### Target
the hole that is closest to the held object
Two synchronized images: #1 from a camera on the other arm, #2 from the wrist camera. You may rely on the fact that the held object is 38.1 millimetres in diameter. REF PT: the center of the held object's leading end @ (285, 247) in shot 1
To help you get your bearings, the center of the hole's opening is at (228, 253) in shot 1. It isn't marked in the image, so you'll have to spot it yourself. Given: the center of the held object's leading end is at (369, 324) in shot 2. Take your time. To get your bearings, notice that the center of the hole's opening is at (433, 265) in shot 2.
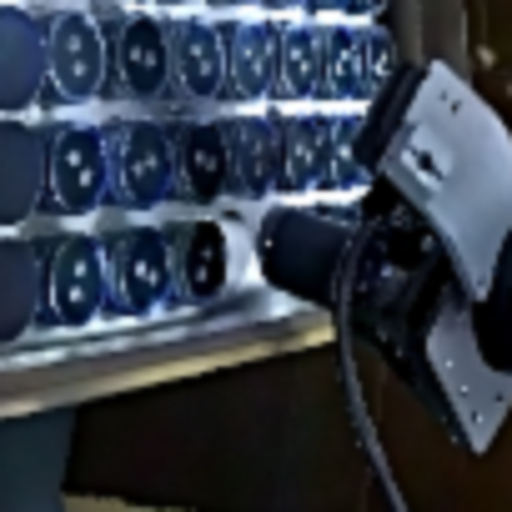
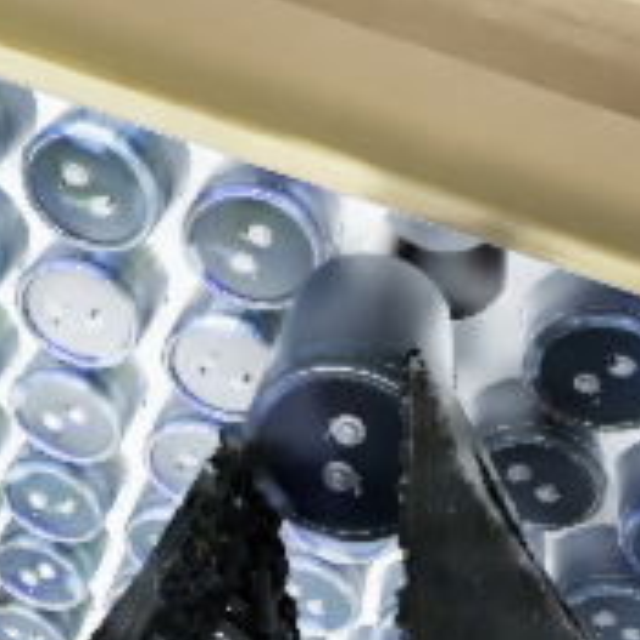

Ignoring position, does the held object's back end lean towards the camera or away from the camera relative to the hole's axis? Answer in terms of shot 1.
Away
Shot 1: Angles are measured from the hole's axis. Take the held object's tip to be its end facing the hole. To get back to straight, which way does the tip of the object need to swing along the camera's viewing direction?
Away from the camera
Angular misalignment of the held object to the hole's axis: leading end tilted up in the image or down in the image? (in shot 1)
Up
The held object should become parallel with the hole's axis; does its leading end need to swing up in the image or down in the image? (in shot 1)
Down
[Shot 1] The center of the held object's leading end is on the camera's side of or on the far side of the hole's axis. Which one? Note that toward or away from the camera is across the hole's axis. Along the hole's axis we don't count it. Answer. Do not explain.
Far side
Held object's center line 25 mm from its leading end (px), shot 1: (325, 262)
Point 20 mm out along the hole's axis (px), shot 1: (259, 255)
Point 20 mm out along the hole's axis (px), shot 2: (427, 313)
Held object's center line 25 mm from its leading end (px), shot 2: (358, 381)
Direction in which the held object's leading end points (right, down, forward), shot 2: [0.17, -0.25, 0.95]
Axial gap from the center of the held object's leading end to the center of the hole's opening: 27.4 mm
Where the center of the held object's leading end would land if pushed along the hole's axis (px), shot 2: (384, 257)
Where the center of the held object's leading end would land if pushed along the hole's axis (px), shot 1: (242, 244)
